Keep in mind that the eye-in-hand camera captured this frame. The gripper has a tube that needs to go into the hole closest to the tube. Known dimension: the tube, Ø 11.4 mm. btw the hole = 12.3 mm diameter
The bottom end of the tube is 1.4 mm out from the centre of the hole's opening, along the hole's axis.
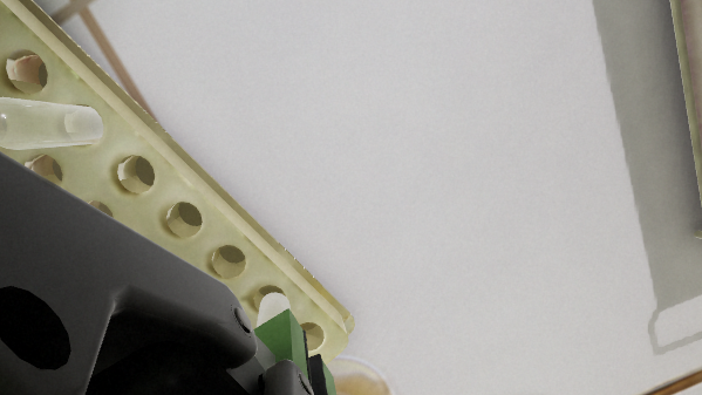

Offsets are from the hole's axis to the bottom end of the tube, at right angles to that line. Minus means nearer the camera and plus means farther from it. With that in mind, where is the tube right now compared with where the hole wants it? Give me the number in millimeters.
+1.7 mm
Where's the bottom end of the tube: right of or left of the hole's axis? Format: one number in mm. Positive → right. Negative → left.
1.9
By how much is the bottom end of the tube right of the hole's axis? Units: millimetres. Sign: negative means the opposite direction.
1.9
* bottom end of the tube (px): (275,306)
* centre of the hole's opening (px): (270,300)
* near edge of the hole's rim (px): (271,284)
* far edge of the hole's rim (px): (269,315)
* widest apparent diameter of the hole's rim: 32 px
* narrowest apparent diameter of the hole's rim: 30 px
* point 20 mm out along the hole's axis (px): (269,320)
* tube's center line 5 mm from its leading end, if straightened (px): (275,311)
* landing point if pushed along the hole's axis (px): (275,305)
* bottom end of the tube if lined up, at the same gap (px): (270,301)
